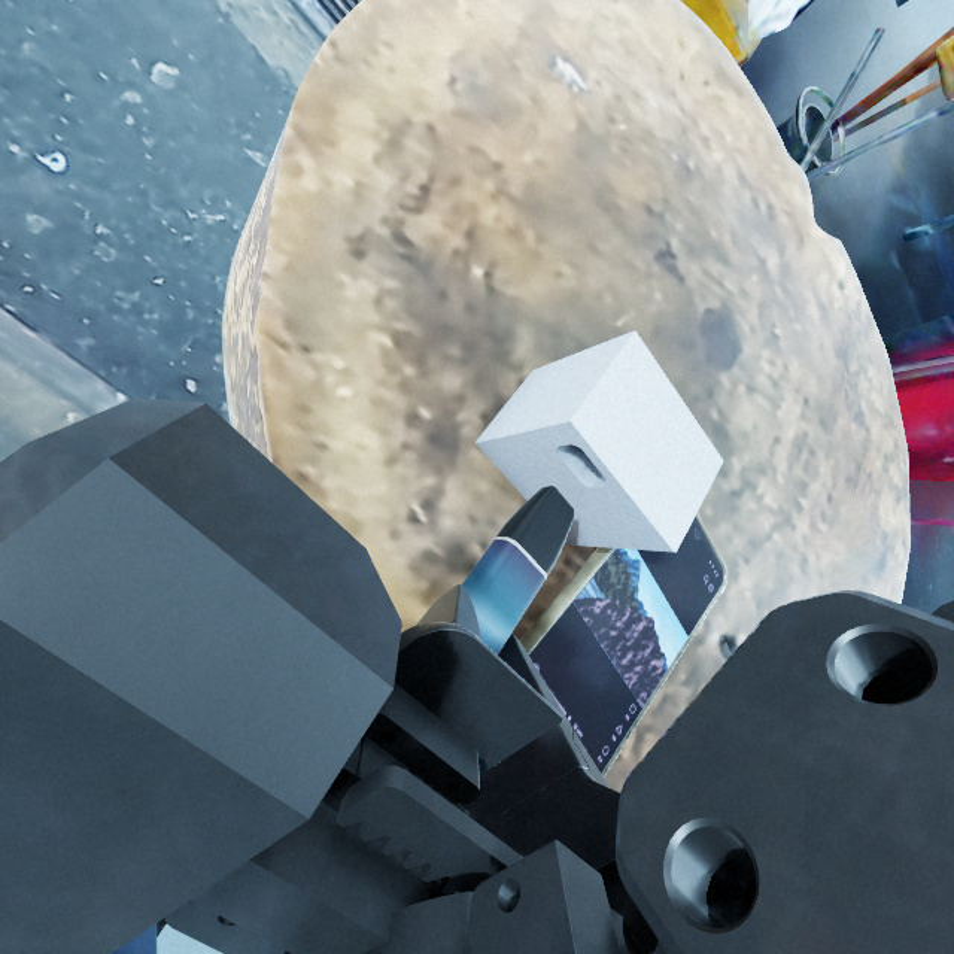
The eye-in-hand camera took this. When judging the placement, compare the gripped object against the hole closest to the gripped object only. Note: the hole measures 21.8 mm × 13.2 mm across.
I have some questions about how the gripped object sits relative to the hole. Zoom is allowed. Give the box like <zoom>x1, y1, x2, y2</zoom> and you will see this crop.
<zoom>450, 430, 700, 680</zoom>
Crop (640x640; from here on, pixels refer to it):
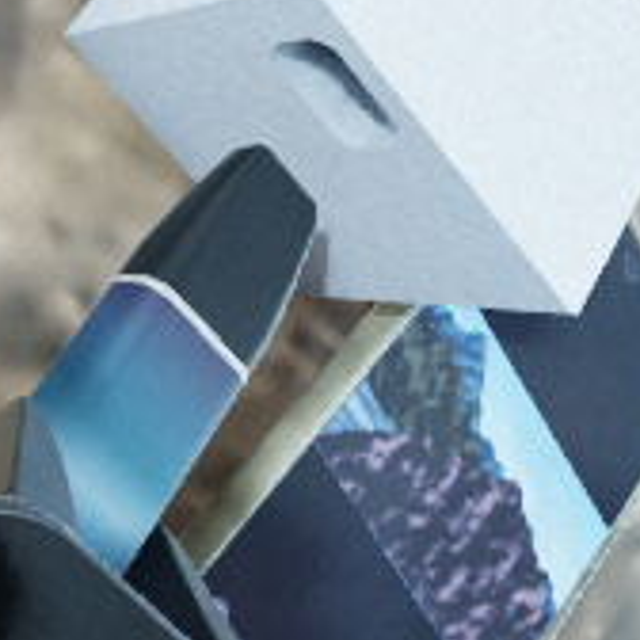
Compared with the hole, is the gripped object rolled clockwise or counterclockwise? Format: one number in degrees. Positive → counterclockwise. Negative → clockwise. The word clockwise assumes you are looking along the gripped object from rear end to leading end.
1
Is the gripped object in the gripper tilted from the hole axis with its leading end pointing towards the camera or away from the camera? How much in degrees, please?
Away, 1°
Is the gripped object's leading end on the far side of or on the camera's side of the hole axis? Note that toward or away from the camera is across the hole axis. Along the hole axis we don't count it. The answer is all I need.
Far side
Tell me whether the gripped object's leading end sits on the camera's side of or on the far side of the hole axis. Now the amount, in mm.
Far side, 2 mm
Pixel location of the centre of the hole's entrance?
[335, 96]
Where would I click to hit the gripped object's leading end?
[282, 177]
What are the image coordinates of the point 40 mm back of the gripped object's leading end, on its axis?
[125, 409]
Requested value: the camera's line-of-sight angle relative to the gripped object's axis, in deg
62°
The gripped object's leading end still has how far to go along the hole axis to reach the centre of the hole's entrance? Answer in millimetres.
14 mm
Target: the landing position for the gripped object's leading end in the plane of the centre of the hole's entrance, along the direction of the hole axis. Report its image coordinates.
[331, 104]
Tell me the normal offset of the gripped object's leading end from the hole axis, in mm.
2 mm
